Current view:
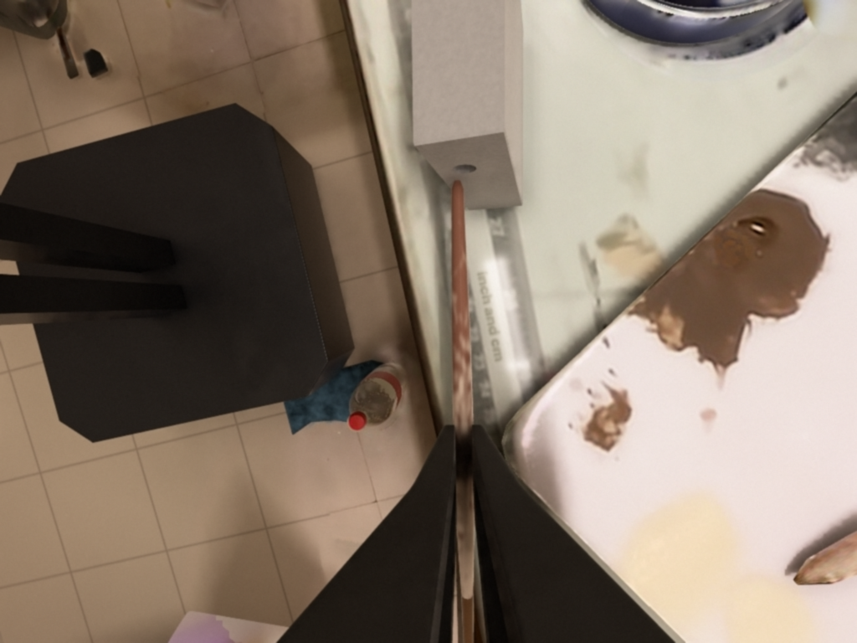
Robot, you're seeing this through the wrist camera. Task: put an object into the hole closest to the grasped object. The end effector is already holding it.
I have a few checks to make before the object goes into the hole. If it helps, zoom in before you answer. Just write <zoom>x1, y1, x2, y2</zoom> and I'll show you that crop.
<zoom>360, 120, 520, 280</zoom>
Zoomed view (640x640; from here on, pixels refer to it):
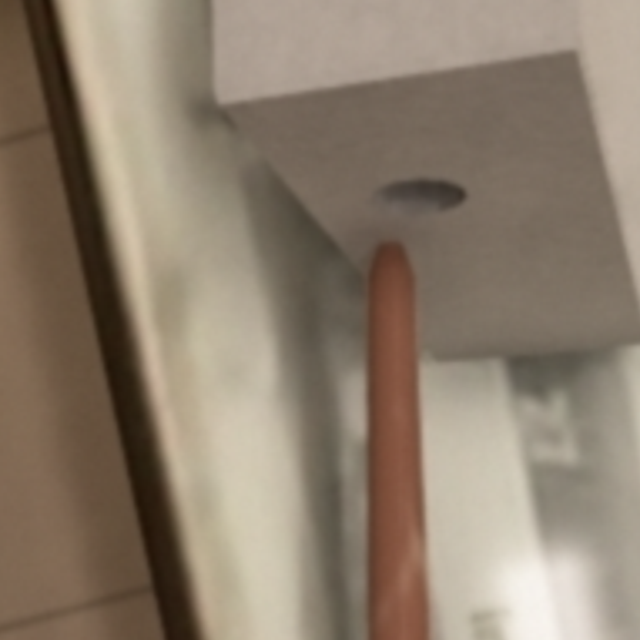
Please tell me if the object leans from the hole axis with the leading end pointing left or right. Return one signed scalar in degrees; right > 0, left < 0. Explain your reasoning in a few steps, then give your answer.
Leading end at (390, 244)
20 mm back along its center line: (397, 557)
If it were straight, that would be at (392, 555)
The difference has a component of 5.2 px right
At about 15.07 px/mm, that's 5.2 / 15.07 = 0.3 mm
Its tail end leans asin(0.3 / 20) = 1° that way, so its leading end points left
Final answer: -1
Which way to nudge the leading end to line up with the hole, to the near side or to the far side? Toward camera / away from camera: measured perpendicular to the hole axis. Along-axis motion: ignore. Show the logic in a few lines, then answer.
Leading end at (390, 244), hole at (417, 198)
Gap along the axis ≈ 0.2 mm
Pushed straight in, it lands at (390, 241)
Its miss has a component of 41.9 px to the far side
Scale that way ≈ 5.66 px/mm
Offset = 41.9 / 5.66 = 7.4 mm
Final answer: Near side
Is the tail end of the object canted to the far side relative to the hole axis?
Yes
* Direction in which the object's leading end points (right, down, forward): [-0.04, -0.98, -0.19]
